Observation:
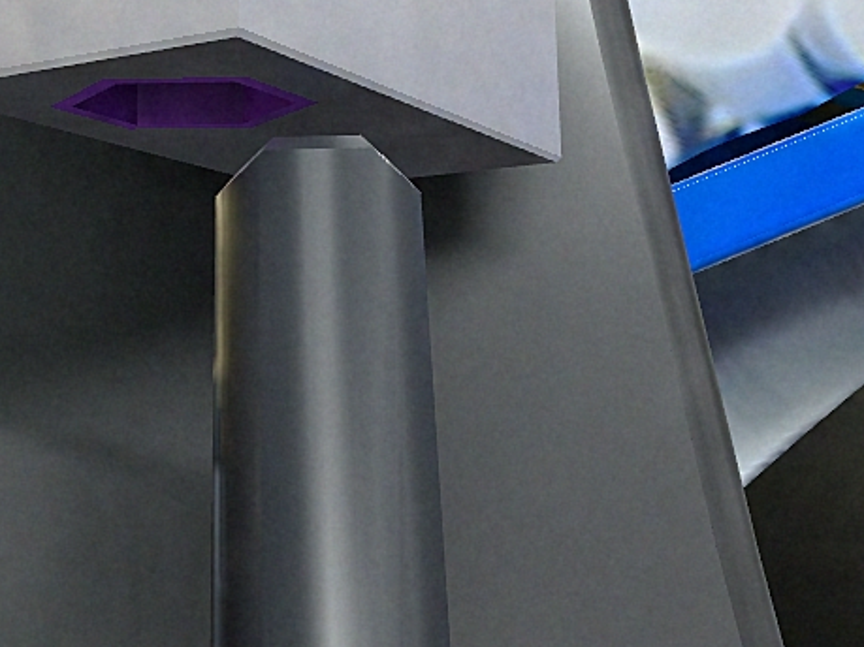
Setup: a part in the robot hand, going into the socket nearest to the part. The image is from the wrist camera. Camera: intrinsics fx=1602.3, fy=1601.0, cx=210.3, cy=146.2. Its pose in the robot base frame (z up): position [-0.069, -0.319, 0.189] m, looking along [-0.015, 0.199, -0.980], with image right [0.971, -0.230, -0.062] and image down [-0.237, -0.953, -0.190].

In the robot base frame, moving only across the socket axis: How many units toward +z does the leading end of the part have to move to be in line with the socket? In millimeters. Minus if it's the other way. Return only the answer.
-7.5

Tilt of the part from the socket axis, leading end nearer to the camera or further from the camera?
Further

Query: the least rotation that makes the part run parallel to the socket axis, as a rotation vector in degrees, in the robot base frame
[20, -5, -1]

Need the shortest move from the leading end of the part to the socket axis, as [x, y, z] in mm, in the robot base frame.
[-11.5, 2.7, -7.5]

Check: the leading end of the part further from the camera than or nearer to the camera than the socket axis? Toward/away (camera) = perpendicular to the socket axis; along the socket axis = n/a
Nearer

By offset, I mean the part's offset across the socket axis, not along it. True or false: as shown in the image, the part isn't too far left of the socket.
True

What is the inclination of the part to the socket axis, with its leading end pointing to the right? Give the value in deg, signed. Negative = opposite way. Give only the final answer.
0
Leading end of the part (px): [317, 174]
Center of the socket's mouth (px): [183, 104]
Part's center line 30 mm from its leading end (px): [326, 523]
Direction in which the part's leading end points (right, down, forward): [0.01, -0.85, 0.53]
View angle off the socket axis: 78 degrees
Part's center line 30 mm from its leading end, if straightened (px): [322, 543]
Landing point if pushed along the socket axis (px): [316, 83]
